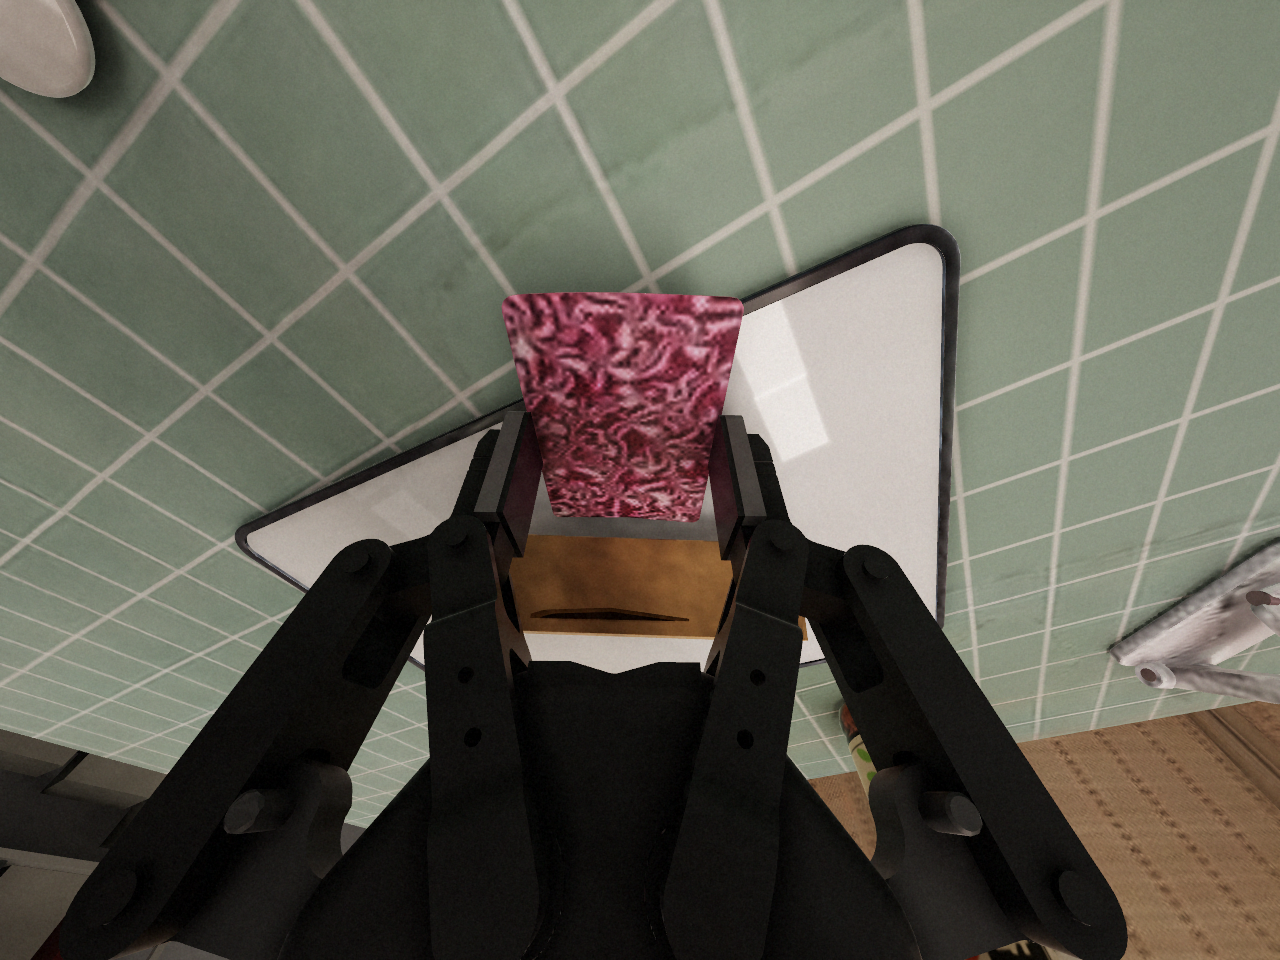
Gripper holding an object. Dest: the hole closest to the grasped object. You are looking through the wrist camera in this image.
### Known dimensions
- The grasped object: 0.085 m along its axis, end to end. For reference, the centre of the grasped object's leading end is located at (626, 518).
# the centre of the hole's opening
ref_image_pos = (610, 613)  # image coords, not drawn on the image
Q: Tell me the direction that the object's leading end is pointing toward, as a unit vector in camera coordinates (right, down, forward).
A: [-0.02, 0.67, 0.74]
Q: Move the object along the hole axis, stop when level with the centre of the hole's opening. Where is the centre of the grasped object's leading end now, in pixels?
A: (626, 523)
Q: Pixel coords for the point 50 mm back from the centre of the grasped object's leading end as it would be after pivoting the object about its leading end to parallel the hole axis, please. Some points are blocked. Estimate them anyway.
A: (625, 461)
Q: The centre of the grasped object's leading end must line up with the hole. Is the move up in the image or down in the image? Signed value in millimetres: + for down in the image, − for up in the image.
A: 34.6
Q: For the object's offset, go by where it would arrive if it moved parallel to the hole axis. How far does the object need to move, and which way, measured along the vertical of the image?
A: 34.6 mm toward the bottom
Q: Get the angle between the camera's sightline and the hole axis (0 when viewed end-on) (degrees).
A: 6°
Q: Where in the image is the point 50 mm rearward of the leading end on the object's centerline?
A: (625, 417)
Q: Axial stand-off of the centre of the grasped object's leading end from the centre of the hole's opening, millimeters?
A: Hard to tell when looking along the axis: roughly 1 to 17 mm. A look from the side would settle it.
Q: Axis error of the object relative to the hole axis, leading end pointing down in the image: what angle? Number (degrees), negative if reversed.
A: 18
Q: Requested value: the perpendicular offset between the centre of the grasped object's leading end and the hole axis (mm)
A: 35.0 mm
